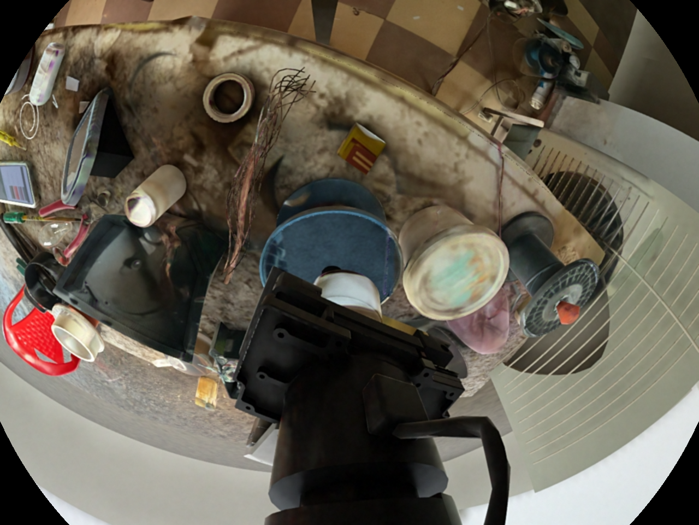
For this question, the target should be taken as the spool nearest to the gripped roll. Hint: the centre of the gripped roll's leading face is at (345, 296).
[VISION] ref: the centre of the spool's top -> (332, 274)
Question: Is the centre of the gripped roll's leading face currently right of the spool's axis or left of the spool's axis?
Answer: right
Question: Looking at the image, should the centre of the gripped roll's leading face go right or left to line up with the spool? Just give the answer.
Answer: left
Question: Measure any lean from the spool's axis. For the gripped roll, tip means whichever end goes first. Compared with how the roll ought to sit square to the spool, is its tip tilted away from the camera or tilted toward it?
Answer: Away from the camera
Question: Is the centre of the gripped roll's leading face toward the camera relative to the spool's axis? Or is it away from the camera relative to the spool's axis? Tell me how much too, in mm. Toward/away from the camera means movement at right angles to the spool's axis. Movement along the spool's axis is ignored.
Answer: toward, 10 mm
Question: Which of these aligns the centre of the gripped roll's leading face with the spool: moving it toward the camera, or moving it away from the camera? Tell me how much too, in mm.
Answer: away, 10 mm
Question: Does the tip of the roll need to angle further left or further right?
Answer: Further left
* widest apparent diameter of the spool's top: 138 px
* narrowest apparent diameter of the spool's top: 106 px
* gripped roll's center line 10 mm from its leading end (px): (343, 305)
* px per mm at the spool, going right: 1.1
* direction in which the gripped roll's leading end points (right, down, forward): [0.13, -0.59, 0.80]
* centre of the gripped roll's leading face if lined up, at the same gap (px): (335, 305)
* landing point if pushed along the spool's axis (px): (341, 265)
